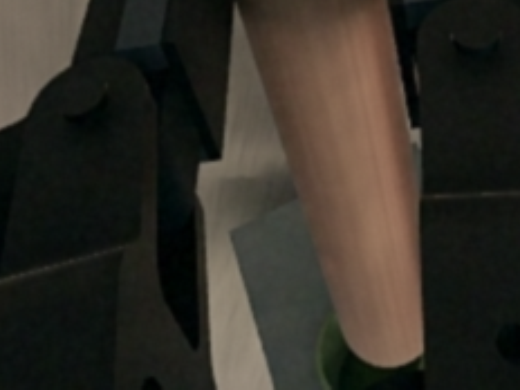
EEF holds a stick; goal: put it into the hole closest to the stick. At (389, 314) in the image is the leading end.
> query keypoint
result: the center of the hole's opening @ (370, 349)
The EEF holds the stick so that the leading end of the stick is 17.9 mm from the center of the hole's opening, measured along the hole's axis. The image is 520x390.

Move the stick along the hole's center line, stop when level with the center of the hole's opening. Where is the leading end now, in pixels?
(399, 343)

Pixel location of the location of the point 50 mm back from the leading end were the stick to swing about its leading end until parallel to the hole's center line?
(355, 211)

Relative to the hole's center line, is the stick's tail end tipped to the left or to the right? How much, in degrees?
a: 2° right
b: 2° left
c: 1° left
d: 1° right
a

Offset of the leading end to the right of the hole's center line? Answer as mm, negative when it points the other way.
+7.0

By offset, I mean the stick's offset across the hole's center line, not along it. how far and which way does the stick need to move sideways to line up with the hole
7.0 mm left

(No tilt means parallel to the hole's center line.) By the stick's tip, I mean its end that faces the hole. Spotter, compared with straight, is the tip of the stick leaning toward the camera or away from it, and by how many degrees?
Toward the camera, 3°

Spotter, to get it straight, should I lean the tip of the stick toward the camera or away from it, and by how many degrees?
Away from the camera, 3°
